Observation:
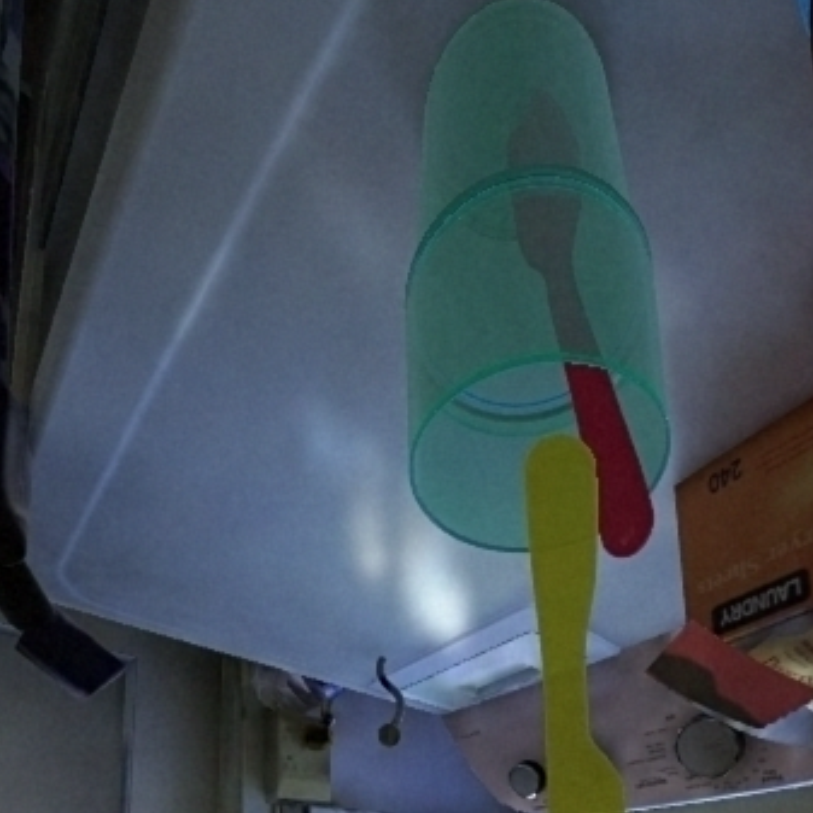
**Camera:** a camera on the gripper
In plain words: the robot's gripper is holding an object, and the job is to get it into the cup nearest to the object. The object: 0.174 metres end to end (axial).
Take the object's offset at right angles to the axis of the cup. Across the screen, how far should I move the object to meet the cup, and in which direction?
7.1 mm to the left
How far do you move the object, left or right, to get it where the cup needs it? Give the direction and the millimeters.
7.1 mm left
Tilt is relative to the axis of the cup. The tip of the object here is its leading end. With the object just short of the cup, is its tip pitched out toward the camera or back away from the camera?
Out toward the camera
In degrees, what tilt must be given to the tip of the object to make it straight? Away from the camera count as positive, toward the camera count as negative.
+5°
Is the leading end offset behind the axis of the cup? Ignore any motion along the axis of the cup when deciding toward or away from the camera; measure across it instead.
No
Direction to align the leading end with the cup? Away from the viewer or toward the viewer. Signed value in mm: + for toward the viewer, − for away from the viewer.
-15.9
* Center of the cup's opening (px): (537, 475)
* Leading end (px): (558, 435)
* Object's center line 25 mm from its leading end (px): (561, 515)
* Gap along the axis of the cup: 0.3 mm
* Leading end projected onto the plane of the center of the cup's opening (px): (558, 434)
